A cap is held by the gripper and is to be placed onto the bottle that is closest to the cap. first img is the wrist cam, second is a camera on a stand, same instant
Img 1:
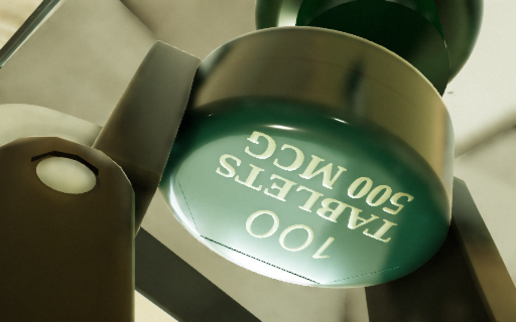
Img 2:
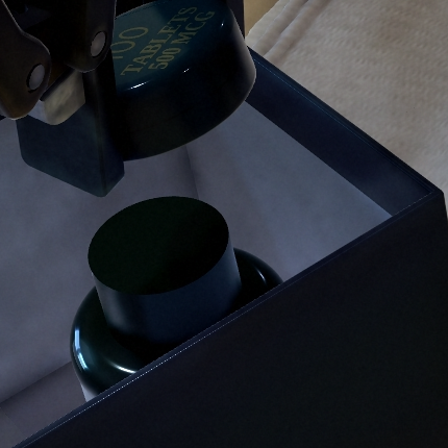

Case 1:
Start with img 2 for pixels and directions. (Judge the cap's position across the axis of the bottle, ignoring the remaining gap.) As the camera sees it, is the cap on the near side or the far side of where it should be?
the far side
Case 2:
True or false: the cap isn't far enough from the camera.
False
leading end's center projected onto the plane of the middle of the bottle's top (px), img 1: [324, 39]
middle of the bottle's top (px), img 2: [158, 244]
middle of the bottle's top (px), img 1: [366, 75]
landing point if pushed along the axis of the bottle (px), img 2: [196, 216]
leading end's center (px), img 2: [168, 106]
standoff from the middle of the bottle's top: 31 mm
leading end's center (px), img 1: [315, 132]
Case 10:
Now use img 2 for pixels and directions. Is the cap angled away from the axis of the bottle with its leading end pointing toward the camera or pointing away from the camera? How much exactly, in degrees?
toward, 11°
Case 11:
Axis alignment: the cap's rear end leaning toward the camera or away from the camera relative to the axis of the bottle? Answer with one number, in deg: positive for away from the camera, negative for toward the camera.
11
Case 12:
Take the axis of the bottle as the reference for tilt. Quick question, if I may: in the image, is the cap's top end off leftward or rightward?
It is off 10° leftward.
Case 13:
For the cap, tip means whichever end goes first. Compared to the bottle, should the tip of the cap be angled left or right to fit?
Left.
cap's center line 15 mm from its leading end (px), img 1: [293, 213]
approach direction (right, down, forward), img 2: [0.21, 0.73, 0.65]
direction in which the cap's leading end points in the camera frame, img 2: [0.39, 0.78, 0.48]
